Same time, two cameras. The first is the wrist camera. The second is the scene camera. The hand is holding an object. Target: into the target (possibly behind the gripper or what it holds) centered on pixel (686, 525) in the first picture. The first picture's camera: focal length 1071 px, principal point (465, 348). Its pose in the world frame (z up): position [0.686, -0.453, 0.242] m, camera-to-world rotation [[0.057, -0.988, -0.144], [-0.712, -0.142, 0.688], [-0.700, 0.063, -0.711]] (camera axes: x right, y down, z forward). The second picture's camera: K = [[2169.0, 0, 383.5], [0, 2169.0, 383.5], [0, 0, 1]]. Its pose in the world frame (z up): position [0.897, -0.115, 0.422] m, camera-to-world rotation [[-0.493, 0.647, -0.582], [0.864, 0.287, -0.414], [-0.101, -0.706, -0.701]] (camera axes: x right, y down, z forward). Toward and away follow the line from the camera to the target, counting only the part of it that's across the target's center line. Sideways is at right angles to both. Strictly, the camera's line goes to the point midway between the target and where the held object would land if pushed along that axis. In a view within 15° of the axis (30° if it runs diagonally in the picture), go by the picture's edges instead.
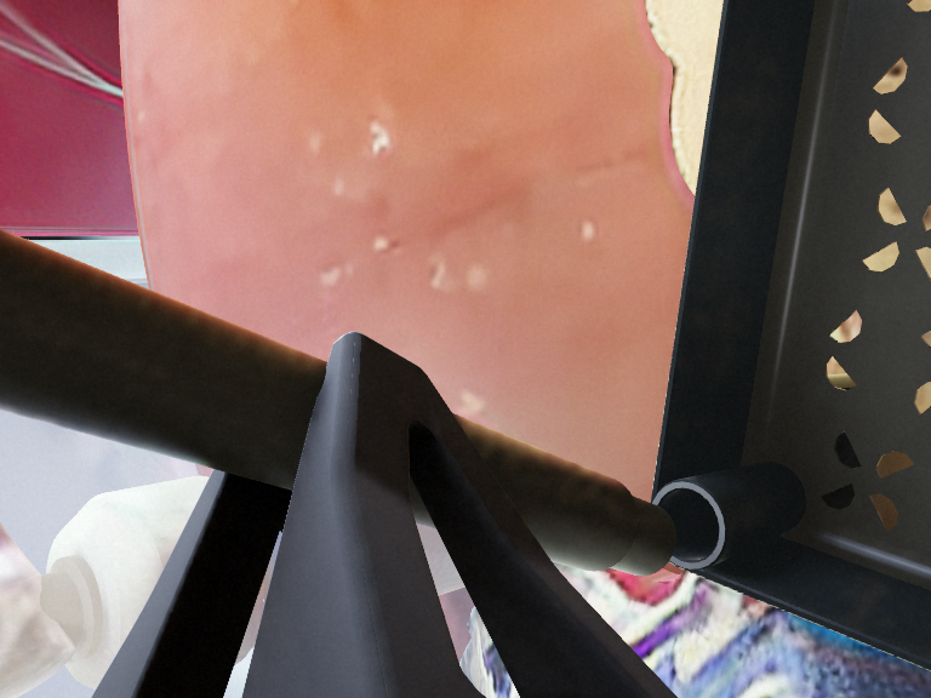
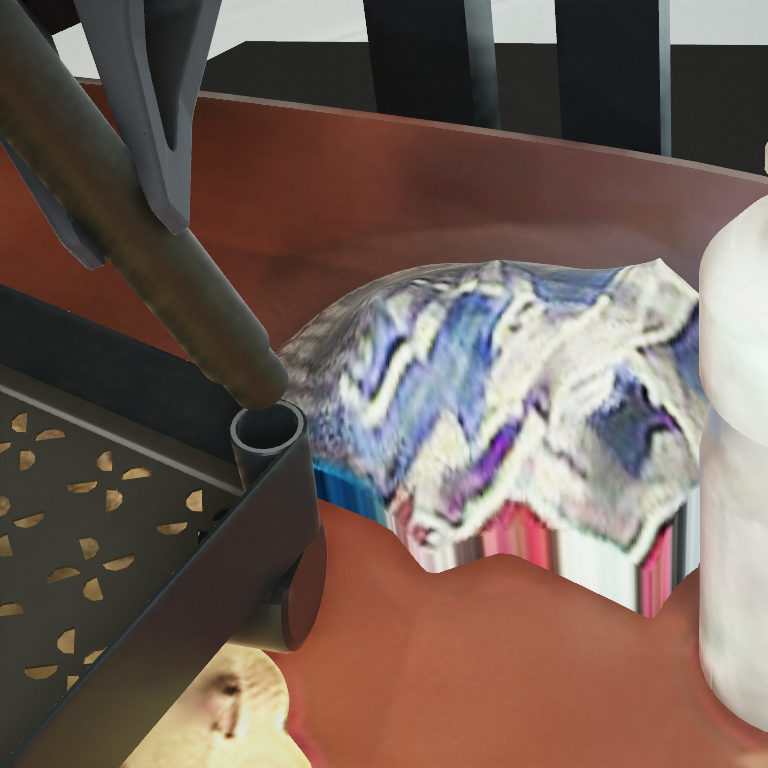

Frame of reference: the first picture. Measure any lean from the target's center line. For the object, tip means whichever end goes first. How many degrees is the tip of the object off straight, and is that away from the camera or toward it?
12°, away from the camera
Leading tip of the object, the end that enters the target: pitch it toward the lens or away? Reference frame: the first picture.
Toward the lens
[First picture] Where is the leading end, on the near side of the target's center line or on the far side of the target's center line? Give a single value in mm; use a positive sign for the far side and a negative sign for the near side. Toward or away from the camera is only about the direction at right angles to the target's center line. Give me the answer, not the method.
0.5
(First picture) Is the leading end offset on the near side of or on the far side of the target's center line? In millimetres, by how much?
far side, 0.5 mm
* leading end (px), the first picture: (645, 539)
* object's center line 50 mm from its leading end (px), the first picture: (484, 485)
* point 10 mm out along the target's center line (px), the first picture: (657, 534)
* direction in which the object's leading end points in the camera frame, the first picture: [0.61, 0.30, 0.73]
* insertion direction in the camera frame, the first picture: [0.70, -0.06, 0.71]
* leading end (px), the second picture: (261, 384)
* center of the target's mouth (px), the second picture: (267, 426)
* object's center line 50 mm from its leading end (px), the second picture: (178, 281)
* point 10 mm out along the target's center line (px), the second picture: (261, 395)
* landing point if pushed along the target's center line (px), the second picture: (269, 425)
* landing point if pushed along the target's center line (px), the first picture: (684, 526)
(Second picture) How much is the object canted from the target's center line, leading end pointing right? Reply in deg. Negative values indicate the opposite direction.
15
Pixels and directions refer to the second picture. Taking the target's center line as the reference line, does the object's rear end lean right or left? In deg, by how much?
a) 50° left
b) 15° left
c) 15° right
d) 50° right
b
